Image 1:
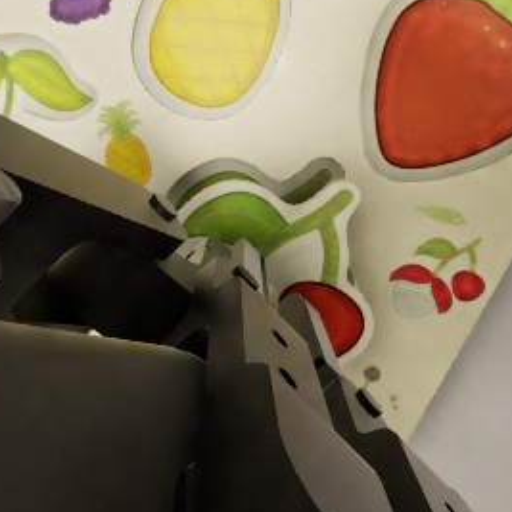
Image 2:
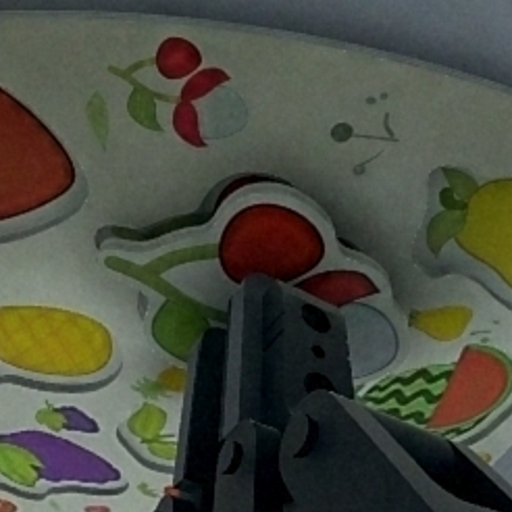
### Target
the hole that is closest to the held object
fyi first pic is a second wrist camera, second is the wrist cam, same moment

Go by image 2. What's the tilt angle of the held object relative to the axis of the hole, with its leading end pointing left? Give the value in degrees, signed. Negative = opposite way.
0
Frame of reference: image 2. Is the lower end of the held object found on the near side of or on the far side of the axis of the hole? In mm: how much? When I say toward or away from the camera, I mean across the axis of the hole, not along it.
near side, 3 mm
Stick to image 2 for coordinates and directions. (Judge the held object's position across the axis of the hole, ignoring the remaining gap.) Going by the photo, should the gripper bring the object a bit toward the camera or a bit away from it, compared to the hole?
A bit away from the camera, 3 mm.
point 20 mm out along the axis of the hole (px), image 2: [253, 355]
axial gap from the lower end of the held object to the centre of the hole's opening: 9 mm
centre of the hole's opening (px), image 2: [253, 292]
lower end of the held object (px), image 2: [264, 307]
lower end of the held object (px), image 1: [238, 291]
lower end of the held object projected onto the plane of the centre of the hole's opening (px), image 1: [239, 280]
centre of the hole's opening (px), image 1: [228, 268]
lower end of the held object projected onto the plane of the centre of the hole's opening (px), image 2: [264, 282]
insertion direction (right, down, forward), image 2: [0.00, -0.79, 0.61]
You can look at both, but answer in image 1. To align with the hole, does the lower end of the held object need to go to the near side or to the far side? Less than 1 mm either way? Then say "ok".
near side
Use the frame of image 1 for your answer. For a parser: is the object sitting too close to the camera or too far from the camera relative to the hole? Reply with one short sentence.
It is too far from the camera.
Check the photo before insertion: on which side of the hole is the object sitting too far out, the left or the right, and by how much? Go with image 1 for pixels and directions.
The right, 3 mm
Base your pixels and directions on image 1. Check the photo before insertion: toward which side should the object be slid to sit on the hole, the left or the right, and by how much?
The left, 3 mm
